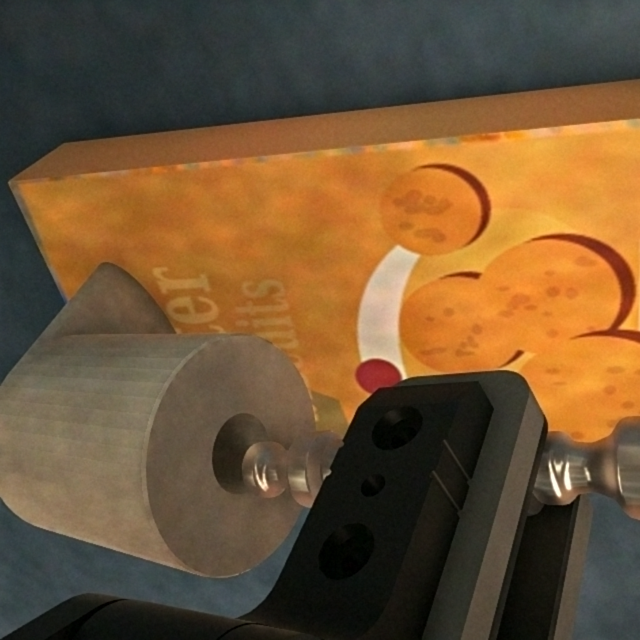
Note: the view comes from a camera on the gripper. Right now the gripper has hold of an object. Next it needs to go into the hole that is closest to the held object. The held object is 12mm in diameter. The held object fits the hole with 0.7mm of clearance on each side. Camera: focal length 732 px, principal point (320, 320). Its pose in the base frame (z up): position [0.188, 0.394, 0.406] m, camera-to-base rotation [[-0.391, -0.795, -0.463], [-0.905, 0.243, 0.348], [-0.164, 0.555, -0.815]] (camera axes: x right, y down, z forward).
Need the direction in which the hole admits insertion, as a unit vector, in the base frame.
[0.00, 0.93, -0.37]
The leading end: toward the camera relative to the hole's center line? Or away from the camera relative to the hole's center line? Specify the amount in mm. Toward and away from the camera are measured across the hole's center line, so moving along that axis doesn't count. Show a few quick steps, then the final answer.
Leading end at (255, 469), hole at (241, 453)
Gap along the axis ≈ 0.6 mm
Pushed straight in, it lands at (253, 469)
Its miss has a component of 13.5 px away from the camera
Scale that way ≈ 4.12 px/mm
Offset = 13.5 / 4.12 = 3.3 mm
Answer: Away, 3.3 mm
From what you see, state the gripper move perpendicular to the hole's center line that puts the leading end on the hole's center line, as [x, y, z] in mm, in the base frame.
[4.0, 0.1, 0.2]
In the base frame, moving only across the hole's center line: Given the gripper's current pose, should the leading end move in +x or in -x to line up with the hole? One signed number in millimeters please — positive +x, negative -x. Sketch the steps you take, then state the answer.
Move down in the image ≈ -2.3 mm, along [-0.62, 0.29, 0.73]
Move away from the camera ≈ -3.3 mm, along [-0.78, -0.23, -0.58]
x: -2.3 × -0.62 + -3.3 × -0.78 = 4.0 mm
Answer: 4.0
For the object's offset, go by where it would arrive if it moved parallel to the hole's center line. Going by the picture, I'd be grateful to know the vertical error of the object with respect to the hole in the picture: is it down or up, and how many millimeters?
Down, 2.3 mm
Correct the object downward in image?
No
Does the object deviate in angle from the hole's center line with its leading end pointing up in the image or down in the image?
Down
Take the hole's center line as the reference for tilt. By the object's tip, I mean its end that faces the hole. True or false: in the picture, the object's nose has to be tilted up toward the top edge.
True
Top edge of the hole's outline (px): (248, 413)
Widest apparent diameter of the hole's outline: 82 px
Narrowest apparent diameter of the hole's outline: 56 px
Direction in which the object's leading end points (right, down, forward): [-0.78, 0.13, 0.61]
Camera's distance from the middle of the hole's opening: 12.5 cm
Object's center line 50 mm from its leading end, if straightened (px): (541, 513)
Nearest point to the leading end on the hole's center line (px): (244, 453)
